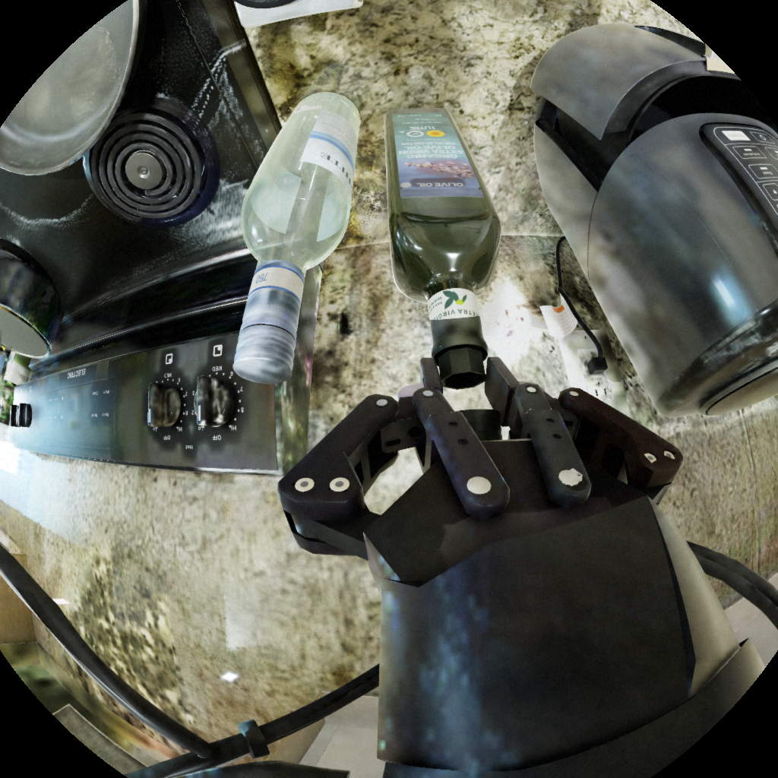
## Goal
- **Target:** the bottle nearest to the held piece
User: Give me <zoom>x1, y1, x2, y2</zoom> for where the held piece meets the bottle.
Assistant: <zoom>390, 310, 540, 460</zoom>
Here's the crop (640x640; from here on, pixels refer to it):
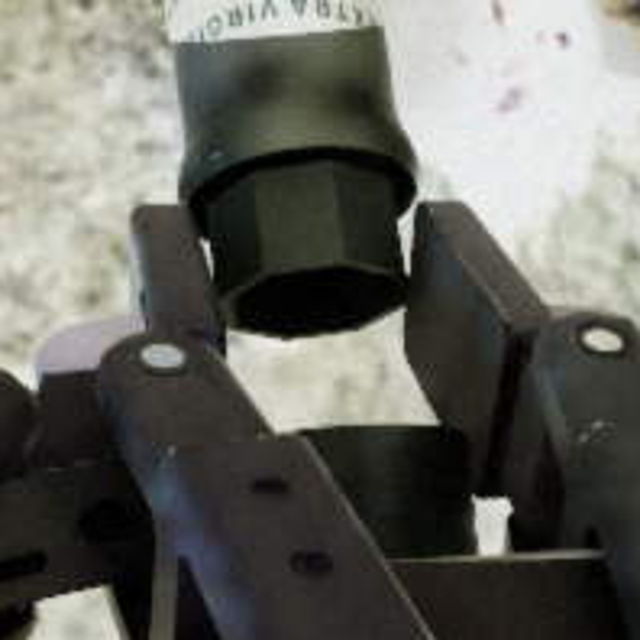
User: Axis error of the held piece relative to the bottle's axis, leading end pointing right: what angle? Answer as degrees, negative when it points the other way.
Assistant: 2.0
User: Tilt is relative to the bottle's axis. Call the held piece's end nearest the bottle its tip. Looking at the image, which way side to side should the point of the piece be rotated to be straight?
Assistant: Left
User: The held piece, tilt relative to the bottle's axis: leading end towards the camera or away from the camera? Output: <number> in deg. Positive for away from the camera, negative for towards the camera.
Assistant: -7.7
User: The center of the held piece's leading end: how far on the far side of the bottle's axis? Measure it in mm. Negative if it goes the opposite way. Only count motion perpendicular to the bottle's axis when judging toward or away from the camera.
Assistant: -11.9
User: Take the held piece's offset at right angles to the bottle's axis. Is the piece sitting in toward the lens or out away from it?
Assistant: in
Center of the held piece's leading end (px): [333, 449]
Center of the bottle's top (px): [314, 303]
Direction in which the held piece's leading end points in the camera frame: [-0.03, -0.97, 0.24]
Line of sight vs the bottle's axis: 67.6 deg
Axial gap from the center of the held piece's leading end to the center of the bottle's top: 22.8 mm
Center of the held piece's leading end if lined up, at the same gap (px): [333, 477]
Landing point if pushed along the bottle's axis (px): [311, 264]
